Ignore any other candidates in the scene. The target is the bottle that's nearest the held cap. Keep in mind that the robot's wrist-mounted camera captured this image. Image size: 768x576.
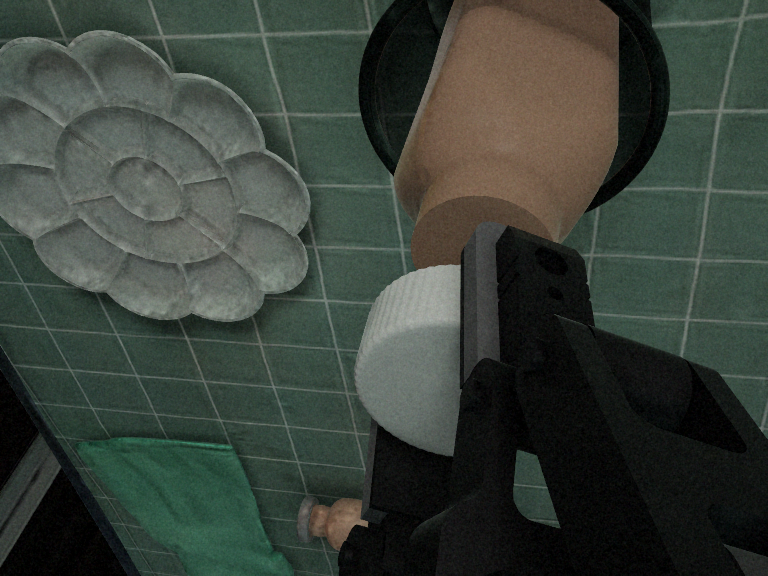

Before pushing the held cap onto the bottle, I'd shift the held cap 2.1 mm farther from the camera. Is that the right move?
Yes. It's already straight, so go ahead.
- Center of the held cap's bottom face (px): [463, 339]
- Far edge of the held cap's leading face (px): [451, 402]
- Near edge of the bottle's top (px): [493, 196]
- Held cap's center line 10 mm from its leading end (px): [457, 374]
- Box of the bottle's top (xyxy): [410, 195, 557, 309]
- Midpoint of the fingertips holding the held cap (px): [467, 339]
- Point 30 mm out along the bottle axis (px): [464, 346]
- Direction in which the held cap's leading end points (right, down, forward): [0.20, -0.65, 0.73]
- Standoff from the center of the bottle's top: 30.0 mm
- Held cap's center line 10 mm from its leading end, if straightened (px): [456, 375]
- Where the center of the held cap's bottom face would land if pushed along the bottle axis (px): [481, 248]
